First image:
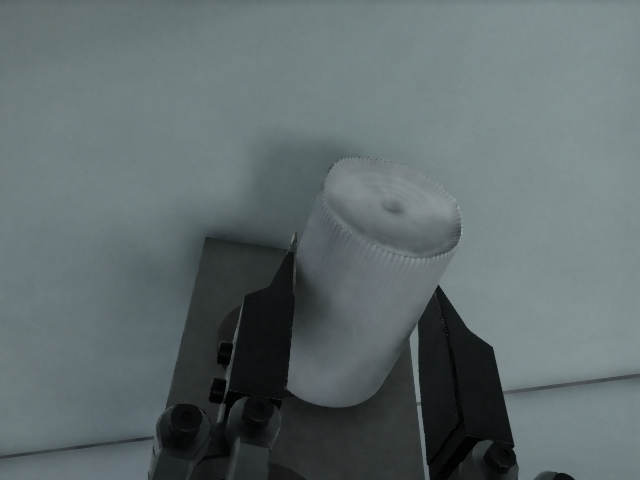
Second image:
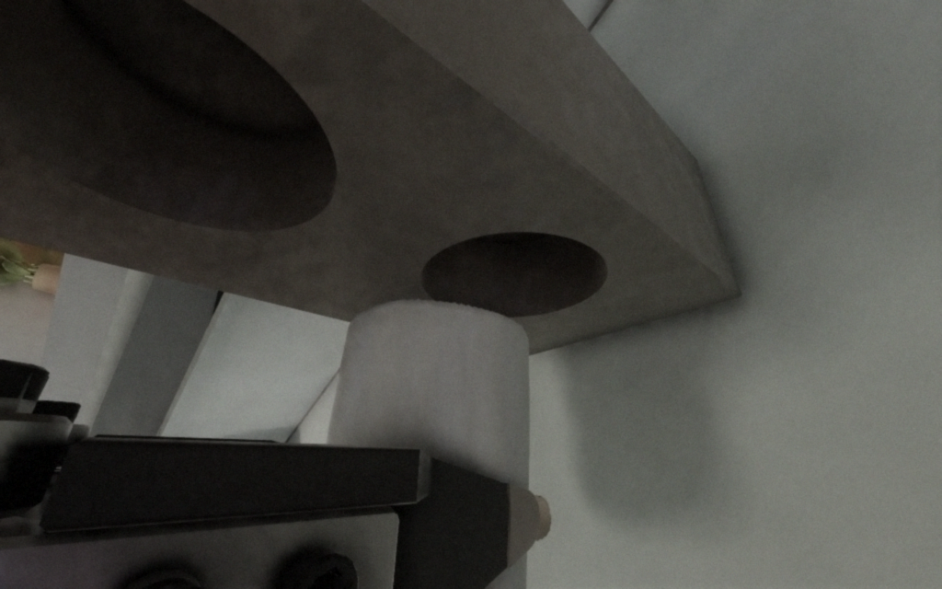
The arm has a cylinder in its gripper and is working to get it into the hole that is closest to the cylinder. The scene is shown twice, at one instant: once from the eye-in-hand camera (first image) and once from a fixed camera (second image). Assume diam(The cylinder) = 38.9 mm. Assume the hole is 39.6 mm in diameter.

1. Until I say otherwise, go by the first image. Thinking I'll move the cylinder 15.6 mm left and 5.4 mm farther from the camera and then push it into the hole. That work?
Not yet. Swing the cylinder's back end 4 degrees left, pivoting on its leading end. Then make that move, and guide it straight in.

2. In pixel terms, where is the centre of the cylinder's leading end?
(325, 355)

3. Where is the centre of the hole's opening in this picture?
(276, 344)

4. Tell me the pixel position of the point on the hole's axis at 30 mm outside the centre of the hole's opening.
(291, 280)

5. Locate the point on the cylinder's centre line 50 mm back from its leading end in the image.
(377, 240)

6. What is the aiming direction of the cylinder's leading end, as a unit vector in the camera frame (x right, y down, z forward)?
[-0.26, 0.71, 0.66]

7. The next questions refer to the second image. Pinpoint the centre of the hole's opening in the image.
(512, 283)

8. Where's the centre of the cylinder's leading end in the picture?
(441, 328)

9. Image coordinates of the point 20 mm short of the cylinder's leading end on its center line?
(432, 424)

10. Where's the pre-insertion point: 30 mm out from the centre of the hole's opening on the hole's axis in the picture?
(520, 432)

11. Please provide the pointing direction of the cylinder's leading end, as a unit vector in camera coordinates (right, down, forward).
[0.06, -0.92, 0.38]

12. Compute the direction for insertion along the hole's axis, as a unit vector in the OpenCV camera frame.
[0.00, -0.91, 0.42]

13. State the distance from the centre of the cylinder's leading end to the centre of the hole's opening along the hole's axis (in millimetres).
7.9 mm

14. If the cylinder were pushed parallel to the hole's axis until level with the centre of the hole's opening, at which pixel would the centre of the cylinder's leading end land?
(442, 295)

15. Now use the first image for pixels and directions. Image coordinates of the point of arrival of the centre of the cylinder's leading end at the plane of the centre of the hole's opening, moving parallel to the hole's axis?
(320, 370)

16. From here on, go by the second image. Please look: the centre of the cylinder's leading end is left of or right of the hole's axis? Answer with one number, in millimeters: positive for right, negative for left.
-15.6

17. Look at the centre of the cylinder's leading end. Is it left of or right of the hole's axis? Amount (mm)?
Left, 15.6 mm

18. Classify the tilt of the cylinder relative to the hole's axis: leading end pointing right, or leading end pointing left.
Right

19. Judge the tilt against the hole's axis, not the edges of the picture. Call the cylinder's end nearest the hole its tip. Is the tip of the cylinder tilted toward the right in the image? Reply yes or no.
yes
